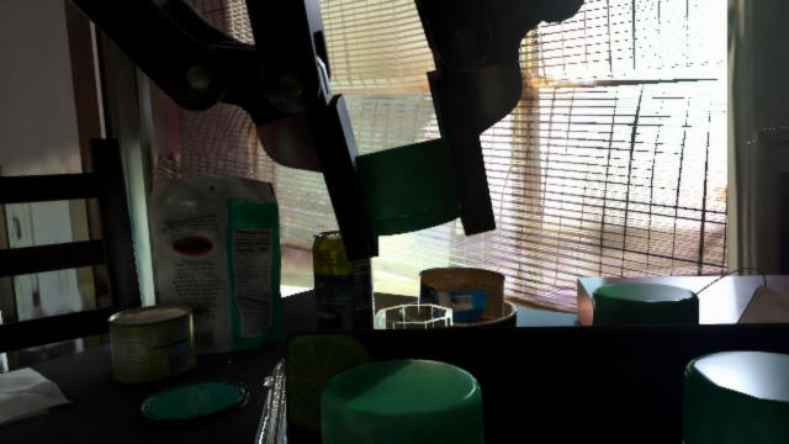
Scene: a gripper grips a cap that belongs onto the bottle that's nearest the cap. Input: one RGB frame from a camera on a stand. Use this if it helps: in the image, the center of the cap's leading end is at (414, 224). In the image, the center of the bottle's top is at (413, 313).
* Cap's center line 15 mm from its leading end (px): (402, 166)
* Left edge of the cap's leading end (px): (367, 234)
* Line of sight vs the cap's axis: 82 deg
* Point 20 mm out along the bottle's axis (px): (410, 234)
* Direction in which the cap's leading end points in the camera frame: [0.21, 0.97, 0.13]

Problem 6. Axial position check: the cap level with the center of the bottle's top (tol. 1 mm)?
No
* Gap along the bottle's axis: 22.4 mm

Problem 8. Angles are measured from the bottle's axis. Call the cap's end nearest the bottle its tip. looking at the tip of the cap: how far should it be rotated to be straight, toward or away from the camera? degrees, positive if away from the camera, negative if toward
-3°

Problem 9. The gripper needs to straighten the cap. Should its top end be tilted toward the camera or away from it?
away

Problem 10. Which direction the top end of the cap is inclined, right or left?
It is inclined to the left.

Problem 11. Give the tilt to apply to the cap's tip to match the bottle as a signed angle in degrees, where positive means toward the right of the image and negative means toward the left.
-10°
